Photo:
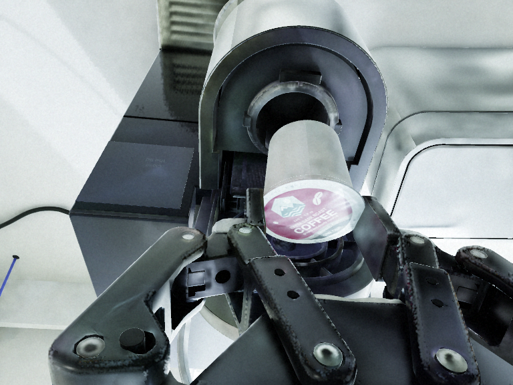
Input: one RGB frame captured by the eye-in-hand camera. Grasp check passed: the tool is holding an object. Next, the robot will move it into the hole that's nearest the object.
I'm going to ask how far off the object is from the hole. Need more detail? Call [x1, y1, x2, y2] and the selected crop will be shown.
[170, 10, 400, 240]
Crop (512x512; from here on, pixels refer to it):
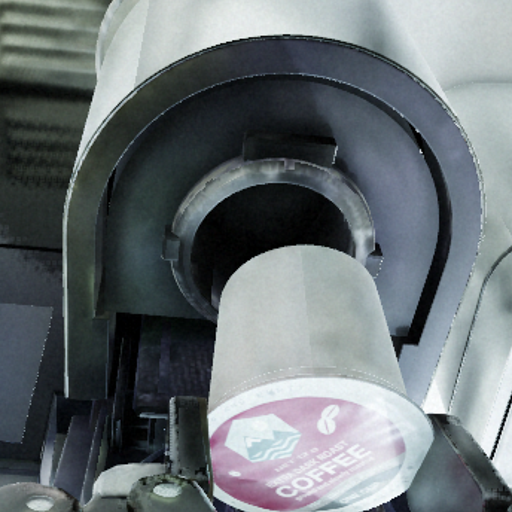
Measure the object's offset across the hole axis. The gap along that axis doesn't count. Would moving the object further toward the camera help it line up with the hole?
No
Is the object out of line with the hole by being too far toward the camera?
Yes
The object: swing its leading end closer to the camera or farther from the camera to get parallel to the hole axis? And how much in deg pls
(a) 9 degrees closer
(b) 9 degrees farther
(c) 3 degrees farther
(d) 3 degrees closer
b
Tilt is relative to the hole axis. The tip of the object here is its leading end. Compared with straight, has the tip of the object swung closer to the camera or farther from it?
closer
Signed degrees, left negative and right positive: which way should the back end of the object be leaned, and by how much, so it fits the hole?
+2°
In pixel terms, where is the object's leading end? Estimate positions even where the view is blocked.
[297, 303]
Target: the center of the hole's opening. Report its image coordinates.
[272, 259]
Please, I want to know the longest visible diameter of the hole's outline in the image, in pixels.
166 px
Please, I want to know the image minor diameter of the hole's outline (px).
141 px
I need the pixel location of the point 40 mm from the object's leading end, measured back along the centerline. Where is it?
[308, 438]
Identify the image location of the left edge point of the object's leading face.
[220, 312]
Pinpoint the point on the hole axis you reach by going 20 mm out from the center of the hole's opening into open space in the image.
[277, 299]
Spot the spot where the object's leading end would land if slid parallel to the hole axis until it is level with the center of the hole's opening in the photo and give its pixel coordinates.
[286, 226]
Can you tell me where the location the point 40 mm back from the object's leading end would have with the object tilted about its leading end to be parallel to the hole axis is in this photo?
[314, 416]
